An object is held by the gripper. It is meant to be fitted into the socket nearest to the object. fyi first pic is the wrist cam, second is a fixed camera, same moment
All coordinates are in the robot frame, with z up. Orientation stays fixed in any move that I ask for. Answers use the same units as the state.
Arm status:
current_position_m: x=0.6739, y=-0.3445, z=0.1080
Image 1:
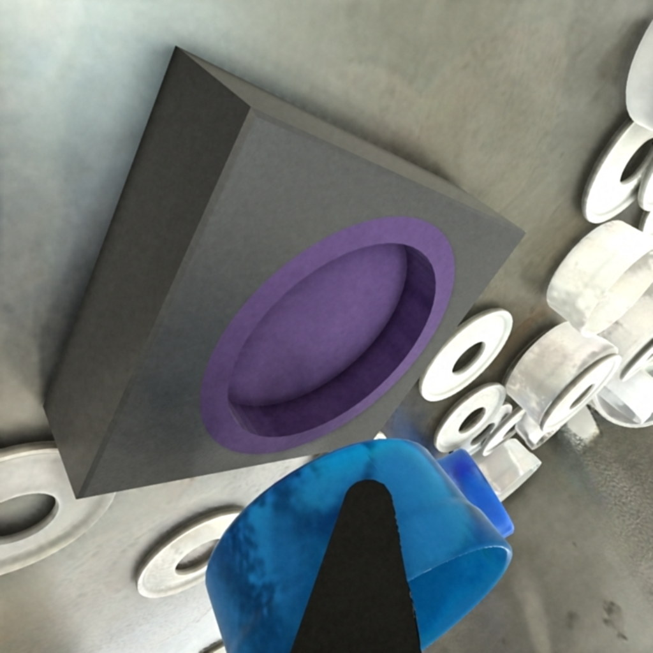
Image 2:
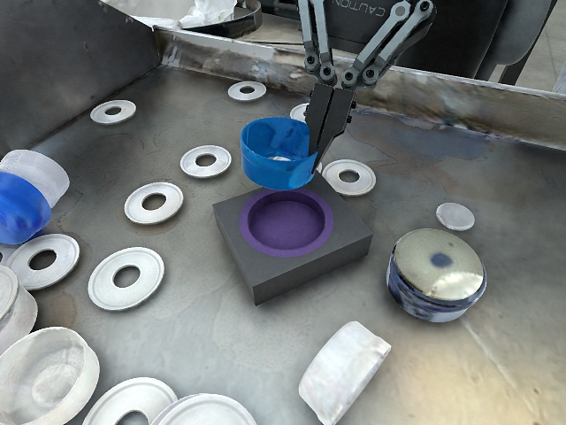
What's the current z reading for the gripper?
0.1080

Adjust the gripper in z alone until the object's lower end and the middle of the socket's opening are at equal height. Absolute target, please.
x=0.6739, y=-0.3445, z=0.0815
